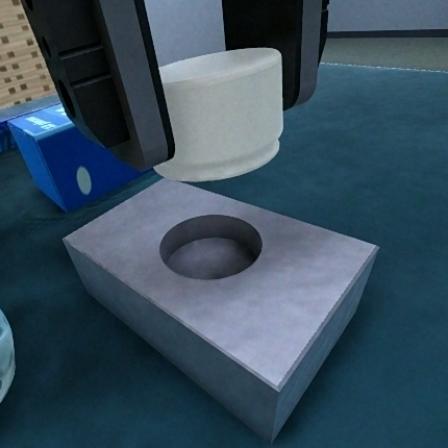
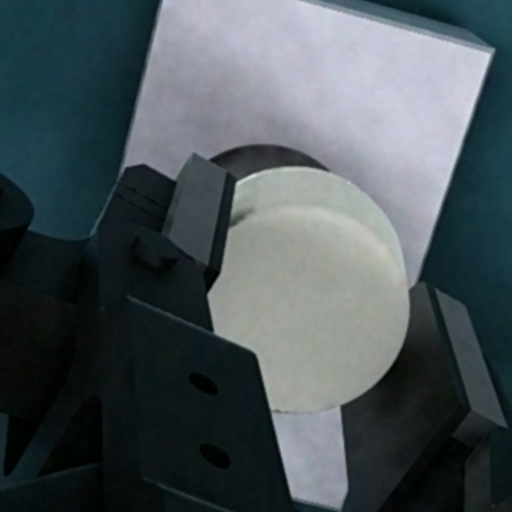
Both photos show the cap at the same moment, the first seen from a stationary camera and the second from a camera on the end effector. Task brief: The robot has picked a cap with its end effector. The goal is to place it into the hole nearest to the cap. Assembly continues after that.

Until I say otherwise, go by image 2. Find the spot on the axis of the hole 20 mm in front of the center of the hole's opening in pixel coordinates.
(261, 273)
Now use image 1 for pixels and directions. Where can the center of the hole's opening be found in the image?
(209, 243)
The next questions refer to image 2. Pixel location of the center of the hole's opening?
(261, 238)
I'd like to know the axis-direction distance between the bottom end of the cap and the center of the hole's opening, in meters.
0.0331
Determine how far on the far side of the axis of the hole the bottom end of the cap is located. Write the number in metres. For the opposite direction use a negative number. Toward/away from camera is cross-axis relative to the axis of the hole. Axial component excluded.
-0.0054
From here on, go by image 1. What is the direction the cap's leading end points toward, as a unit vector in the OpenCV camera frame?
[0.19, 0.77, 0.60]
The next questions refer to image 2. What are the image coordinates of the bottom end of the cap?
(293, 265)
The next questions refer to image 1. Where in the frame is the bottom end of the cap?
(213, 153)
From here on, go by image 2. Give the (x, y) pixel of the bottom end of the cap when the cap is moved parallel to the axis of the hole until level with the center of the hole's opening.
(289, 207)
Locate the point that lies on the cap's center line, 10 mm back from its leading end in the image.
(294, 290)
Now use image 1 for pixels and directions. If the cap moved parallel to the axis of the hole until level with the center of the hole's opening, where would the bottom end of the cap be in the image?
(219, 255)
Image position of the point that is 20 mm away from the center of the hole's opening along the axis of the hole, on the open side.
(204, 189)
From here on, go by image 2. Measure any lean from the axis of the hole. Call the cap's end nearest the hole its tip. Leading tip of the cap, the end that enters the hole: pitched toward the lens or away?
Toward the lens
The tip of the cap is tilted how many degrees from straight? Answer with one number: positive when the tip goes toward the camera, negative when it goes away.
+3°
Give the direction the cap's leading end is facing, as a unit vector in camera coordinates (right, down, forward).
[0.03, -0.38, 0.93]
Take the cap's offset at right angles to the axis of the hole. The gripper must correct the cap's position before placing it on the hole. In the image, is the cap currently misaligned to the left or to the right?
To the right
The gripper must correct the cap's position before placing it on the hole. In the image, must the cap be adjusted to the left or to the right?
To the left
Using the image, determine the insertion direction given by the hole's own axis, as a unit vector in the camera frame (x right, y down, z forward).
[0.02, -0.33, 0.95]
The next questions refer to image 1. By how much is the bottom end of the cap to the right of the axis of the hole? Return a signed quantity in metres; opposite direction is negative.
0.0030
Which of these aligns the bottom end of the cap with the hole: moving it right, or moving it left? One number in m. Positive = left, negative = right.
0.0030
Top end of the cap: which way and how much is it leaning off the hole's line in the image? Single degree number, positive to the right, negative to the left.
-3°
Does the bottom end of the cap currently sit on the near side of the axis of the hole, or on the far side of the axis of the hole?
near side
